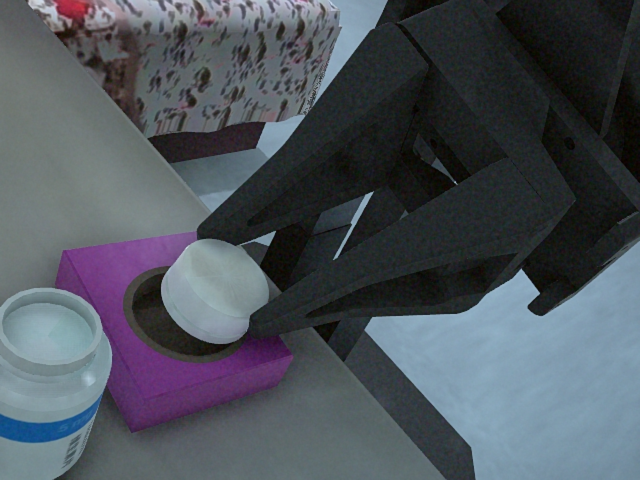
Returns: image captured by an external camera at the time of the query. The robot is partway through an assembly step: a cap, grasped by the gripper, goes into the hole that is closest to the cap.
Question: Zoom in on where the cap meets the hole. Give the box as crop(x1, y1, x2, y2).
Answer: crop(80, 180, 350, 450)
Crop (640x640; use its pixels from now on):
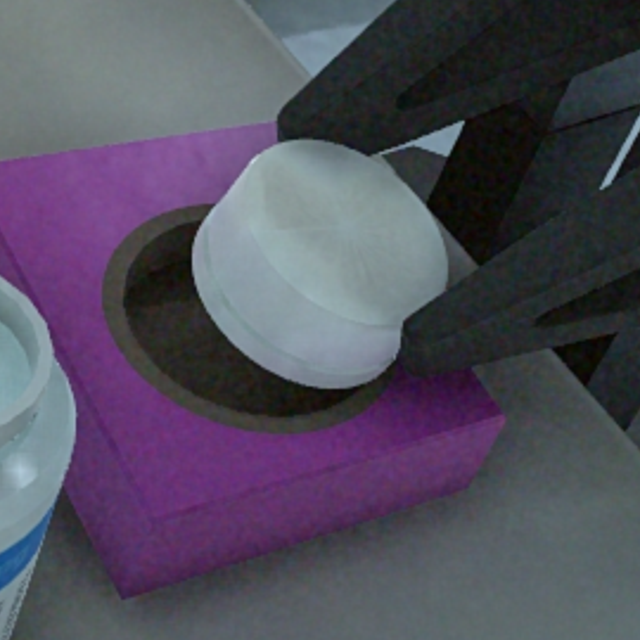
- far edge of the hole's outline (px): (290, 230)
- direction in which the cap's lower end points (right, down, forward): [-0.55, 0.62, 0.56]
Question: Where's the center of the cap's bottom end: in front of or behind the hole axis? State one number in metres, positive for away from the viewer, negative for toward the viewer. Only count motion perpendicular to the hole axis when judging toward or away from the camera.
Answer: +0.0034
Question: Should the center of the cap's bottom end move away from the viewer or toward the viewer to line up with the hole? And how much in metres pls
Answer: toward, 0.0034 m
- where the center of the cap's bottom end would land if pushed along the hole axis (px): (293, 305)
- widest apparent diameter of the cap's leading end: 234 px
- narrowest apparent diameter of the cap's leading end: 161 px
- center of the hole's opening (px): (255, 312)
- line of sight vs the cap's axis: 47°
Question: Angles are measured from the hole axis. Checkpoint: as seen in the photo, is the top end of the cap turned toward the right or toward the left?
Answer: right
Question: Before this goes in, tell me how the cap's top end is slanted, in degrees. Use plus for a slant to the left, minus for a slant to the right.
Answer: -12°
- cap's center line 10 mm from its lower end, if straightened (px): (324, 230)
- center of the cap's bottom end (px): (300, 289)
